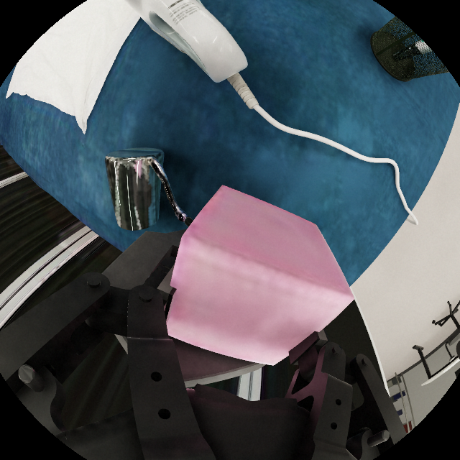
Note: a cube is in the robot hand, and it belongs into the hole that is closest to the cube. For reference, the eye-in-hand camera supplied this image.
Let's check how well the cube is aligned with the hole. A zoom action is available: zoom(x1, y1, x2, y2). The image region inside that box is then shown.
zoom(120, 180, 400, 460)
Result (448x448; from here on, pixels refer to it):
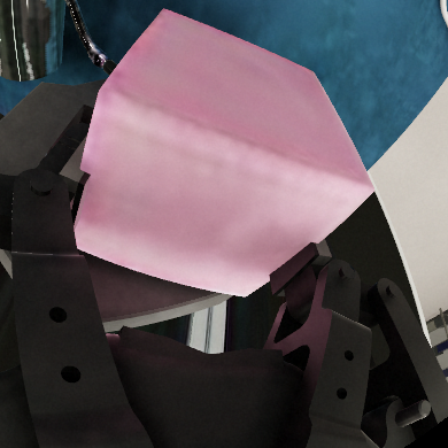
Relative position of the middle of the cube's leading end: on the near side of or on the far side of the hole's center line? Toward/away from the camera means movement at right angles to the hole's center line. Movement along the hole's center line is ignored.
near side
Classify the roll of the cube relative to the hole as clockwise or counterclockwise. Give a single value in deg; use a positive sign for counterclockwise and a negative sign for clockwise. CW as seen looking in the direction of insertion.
1
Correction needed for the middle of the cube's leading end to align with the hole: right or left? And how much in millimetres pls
left, 26.8 mm
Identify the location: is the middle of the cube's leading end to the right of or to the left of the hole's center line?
right
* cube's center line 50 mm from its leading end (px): [225, 123]
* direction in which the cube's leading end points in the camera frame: [-0.34, 0.81, 0.47]
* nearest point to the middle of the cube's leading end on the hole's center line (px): [125, 167]
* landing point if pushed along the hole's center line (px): [171, 211]
